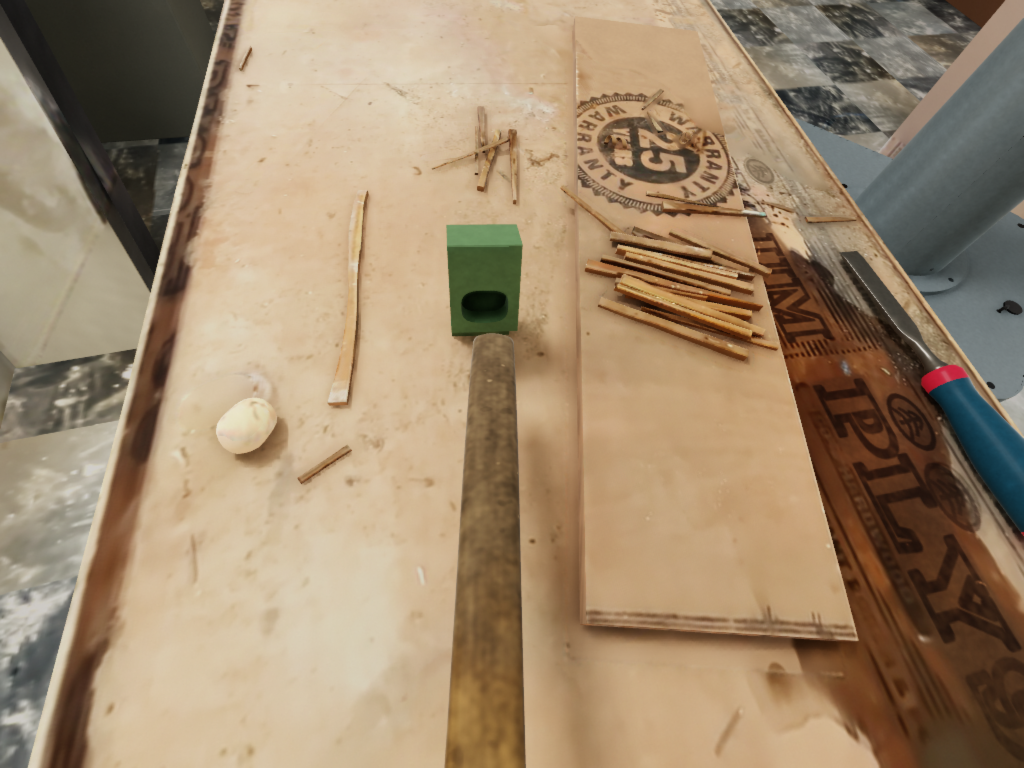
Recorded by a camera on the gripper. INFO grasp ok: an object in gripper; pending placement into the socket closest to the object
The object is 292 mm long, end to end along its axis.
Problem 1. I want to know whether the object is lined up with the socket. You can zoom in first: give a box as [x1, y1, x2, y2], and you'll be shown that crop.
[350, 270, 560, 480]
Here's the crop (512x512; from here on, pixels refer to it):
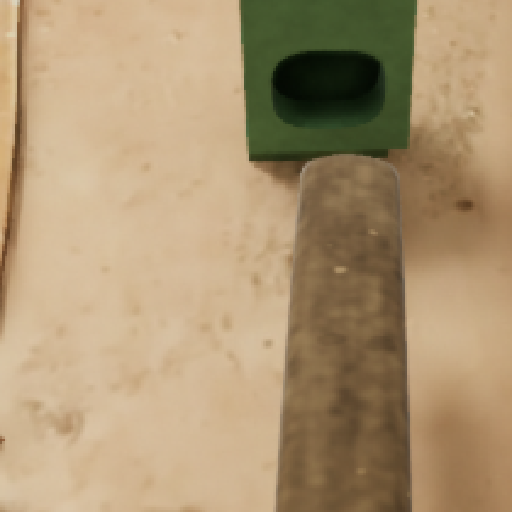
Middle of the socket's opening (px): (328, 90)
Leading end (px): (349, 177)
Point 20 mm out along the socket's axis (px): (334, 133)
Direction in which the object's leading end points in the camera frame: [-0.02, -0.69, 0.72]
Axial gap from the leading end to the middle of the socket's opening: 34.1 mm
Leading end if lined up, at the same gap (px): (339, 166)
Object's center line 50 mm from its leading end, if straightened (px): (369, 317)
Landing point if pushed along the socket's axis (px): (338, 101)

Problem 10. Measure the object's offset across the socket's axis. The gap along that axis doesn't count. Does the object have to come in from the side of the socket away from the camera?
Yes

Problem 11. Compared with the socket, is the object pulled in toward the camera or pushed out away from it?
Pushed out

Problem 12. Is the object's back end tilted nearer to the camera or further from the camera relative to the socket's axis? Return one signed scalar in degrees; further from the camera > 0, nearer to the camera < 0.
1

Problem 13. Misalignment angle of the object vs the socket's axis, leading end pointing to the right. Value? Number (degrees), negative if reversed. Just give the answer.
6

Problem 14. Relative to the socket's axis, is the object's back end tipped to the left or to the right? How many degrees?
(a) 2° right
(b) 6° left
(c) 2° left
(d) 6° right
b

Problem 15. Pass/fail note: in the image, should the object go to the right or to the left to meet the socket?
To the left

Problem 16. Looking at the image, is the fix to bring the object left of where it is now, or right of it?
The fix is to bring it left.
